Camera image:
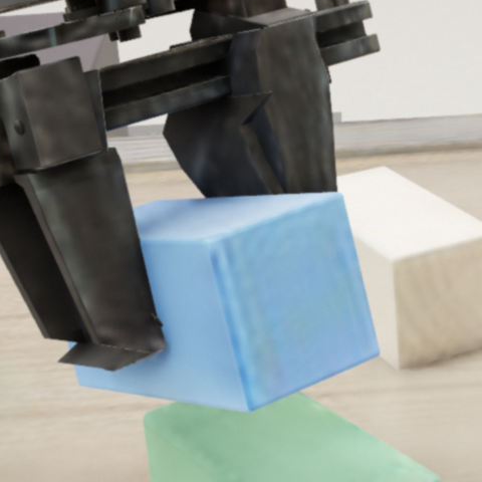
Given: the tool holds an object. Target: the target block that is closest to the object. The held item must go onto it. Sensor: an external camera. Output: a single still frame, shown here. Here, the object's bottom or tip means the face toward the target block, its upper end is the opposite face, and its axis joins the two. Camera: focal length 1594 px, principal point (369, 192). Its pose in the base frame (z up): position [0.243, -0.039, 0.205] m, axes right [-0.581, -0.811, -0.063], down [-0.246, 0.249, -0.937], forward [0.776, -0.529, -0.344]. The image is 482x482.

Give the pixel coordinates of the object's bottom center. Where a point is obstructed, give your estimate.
(221, 372)
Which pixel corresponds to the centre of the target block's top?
(283, 442)
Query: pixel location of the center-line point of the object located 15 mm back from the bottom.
(201, 291)
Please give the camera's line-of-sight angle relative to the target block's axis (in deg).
61
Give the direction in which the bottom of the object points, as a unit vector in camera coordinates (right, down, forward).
[0.23, 0.96, 0.15]
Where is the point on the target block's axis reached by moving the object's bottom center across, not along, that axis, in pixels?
(276, 361)
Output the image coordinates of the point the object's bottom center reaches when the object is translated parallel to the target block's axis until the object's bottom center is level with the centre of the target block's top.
(230, 453)
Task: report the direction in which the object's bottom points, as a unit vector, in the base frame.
[-0.25, -0.02, -0.97]
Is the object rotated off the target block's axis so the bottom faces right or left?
Right
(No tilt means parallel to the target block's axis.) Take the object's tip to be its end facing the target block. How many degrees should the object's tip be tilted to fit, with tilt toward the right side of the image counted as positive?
-8°
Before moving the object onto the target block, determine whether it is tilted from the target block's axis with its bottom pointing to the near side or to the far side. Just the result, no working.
Near side
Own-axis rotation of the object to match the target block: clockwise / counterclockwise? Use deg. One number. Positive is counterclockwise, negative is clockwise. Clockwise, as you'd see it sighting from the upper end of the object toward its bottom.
-5
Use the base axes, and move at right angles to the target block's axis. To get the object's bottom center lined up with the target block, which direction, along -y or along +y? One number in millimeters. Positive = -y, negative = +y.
10
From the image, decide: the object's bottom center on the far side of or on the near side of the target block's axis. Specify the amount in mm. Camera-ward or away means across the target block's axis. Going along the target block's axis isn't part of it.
2 mm to the near side
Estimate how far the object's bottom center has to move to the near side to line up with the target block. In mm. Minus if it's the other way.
-2
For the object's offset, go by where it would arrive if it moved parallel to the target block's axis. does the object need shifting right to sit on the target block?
yes
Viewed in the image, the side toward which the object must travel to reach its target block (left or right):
Right
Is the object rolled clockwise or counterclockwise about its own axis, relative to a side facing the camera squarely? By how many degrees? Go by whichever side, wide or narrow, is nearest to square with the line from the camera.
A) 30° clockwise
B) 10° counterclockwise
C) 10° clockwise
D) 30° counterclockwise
D
